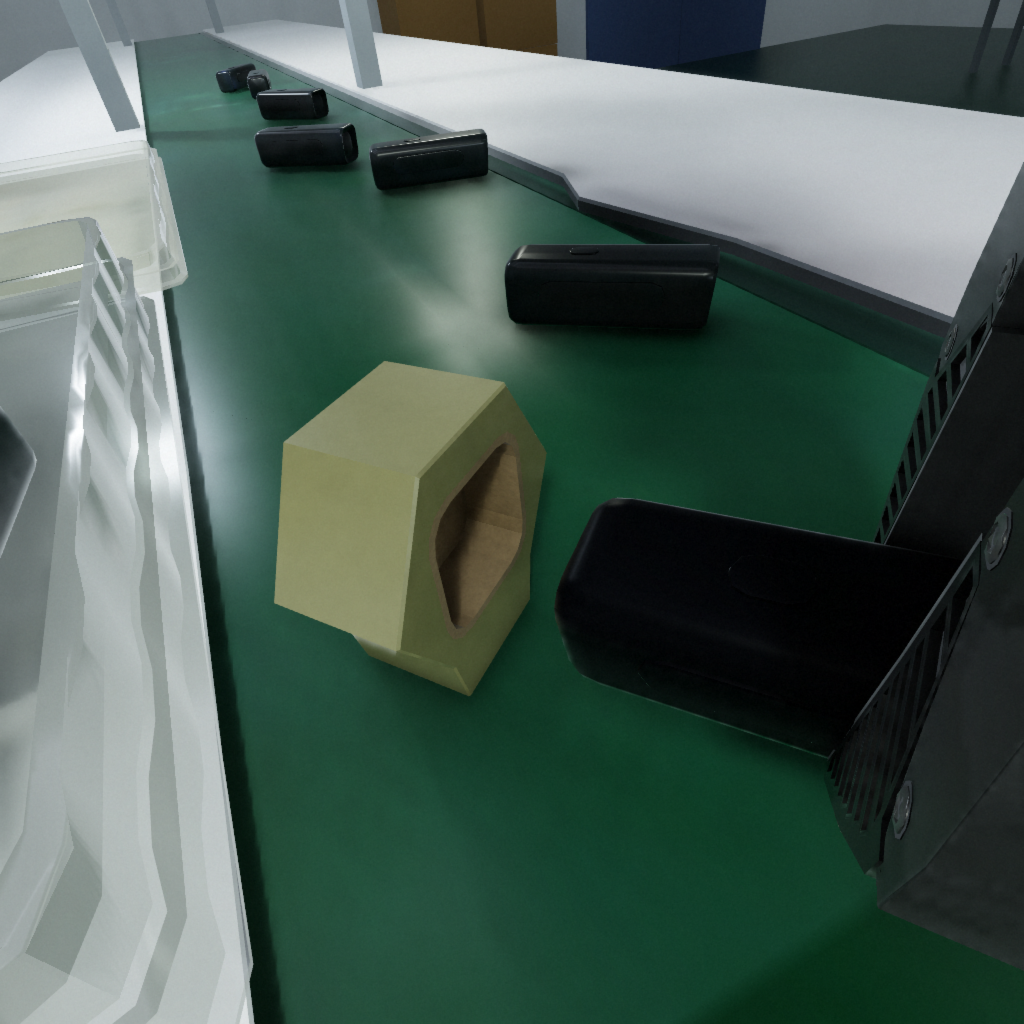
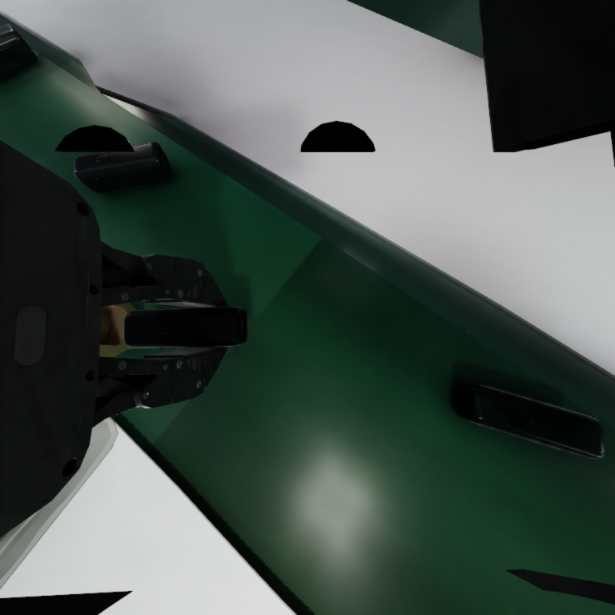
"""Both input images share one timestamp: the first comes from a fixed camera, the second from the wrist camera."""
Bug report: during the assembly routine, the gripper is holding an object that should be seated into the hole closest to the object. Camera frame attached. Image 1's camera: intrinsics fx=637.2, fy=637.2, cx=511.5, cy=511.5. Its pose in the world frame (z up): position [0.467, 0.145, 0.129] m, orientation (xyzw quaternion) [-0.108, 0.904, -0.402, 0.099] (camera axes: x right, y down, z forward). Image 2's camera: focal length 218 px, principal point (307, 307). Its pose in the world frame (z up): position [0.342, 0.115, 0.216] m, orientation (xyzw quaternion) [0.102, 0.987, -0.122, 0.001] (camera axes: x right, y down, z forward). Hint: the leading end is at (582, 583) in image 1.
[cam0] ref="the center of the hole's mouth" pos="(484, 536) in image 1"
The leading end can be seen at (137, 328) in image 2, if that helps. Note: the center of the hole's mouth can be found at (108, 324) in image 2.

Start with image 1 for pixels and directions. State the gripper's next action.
Tilt the object's tail end 2° toward the bottom of the picture and 3° to the far side, pivoting on its leading end. Turn it 10° clockwise, as seen from its tail end. Shift the object 4 mm toward the top of the picture and 2 mm to the far side. Then slide it straight in.
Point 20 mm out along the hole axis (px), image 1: (565, 559)
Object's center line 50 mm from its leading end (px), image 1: (848, 651)
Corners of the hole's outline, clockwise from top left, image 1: (512, 428), (525, 541), (456, 643), (428, 528)
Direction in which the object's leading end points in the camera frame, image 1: [-0.88, -0.19, 0.44]
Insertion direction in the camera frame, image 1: [-0.89, -0.24, 0.39]
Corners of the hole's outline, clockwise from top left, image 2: (93, 299), (129, 309), (122, 346), (83, 343)
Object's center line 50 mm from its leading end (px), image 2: (191, 327)
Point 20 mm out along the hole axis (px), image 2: (131, 324)
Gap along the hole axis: 26 mm
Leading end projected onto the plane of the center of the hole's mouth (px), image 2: (108, 329)
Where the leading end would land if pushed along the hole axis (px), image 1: (476, 551)
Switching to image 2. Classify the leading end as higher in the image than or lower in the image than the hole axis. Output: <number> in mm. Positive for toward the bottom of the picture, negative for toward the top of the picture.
4
